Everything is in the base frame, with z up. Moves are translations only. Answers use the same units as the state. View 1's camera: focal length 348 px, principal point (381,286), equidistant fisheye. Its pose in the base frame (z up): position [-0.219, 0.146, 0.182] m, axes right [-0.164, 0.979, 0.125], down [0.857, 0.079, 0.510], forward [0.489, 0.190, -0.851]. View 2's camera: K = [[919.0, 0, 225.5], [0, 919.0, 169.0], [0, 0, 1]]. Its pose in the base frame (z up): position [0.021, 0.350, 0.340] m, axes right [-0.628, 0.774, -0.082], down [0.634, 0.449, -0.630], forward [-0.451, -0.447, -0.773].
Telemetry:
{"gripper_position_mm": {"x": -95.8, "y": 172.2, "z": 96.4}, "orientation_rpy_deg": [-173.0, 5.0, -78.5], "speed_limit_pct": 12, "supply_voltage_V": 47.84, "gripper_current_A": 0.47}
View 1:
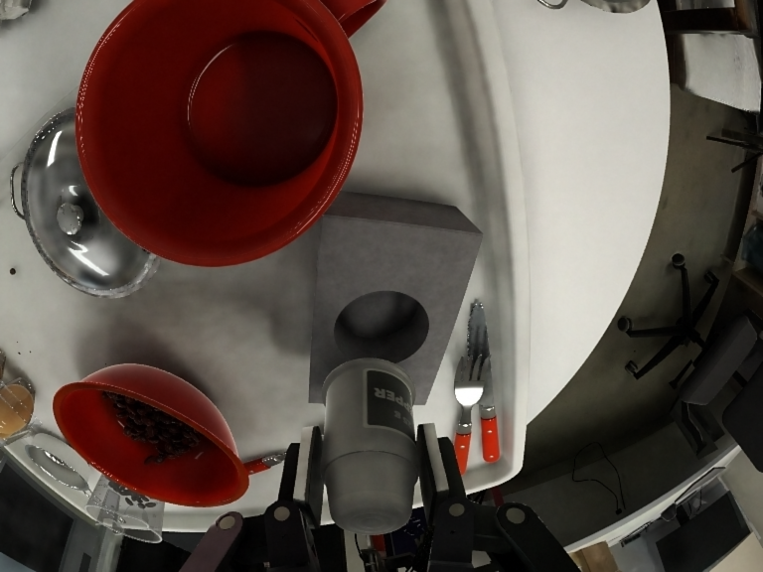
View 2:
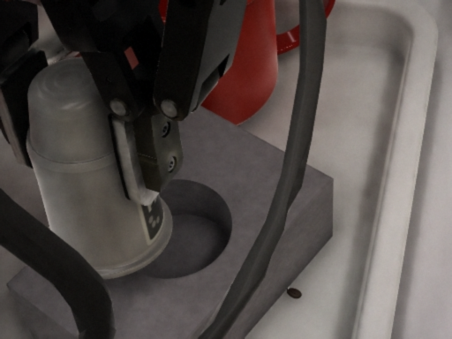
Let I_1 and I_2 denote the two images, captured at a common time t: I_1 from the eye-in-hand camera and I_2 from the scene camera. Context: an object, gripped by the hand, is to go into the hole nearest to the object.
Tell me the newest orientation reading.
[-173.0, 5.0, -78.5]
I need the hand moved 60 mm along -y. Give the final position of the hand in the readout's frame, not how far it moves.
{"x": -95.8, "y": 112.2, "z": 96.4}
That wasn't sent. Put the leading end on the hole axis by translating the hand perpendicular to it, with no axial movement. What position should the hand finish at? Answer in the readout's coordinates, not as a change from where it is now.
{"x": -120.4, "y": 177.3, "z": 96.4}
